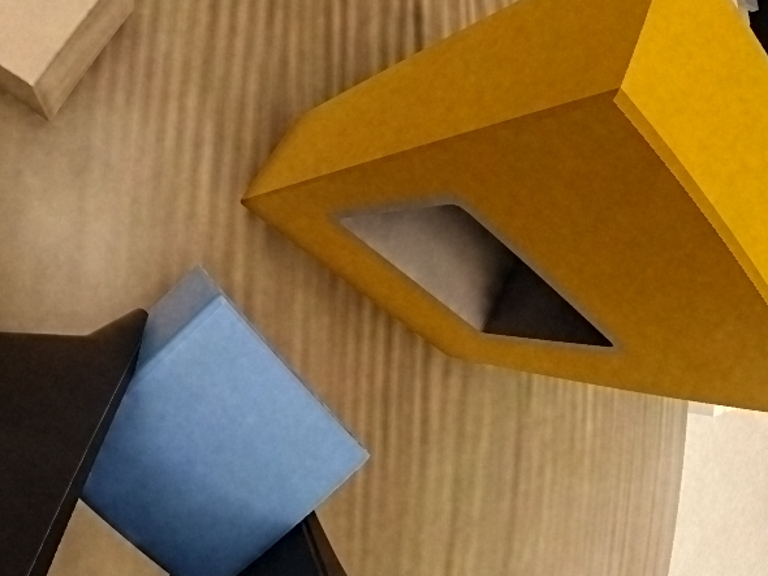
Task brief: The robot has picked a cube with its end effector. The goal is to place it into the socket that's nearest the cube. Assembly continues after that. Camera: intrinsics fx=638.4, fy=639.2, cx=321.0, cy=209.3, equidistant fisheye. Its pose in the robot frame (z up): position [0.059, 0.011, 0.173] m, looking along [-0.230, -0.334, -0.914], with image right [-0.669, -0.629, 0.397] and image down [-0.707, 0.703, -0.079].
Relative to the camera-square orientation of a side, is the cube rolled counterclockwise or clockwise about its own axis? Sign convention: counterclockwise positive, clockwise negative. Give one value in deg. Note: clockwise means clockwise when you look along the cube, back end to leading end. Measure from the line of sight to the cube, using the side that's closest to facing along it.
-19
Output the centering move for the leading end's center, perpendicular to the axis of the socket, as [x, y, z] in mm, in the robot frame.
[-17.8, -2.9, 6.8]
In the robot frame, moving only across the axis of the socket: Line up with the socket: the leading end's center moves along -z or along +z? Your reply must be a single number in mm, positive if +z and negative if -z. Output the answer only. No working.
+6.8
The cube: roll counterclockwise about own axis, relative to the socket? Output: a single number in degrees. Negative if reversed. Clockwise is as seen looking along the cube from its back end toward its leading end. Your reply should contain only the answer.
+1
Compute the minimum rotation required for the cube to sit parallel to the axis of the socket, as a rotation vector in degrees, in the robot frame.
[10, 2, 14]
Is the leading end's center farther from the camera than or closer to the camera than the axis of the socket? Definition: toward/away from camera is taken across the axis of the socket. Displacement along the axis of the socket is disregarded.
Closer
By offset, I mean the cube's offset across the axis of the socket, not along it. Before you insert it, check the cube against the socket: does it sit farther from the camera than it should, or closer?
Closer
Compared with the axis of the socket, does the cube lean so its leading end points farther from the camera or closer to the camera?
Closer
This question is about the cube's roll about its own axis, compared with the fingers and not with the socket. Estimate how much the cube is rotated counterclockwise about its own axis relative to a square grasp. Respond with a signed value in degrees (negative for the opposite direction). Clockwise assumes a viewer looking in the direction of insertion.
-1
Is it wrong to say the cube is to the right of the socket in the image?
Yes
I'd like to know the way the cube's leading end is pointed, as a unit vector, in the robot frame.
[-0.08, -0.98, 0.17]
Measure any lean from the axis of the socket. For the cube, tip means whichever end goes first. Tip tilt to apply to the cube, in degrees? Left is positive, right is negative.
+17°
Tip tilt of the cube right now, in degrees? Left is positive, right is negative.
-17°
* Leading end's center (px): (277, 353)
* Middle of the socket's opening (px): (471, 282)
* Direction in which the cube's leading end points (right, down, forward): [0.74, -0.65, 0.19]
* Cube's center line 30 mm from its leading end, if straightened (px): (166, 530)
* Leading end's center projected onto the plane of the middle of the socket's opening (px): (362, 215)
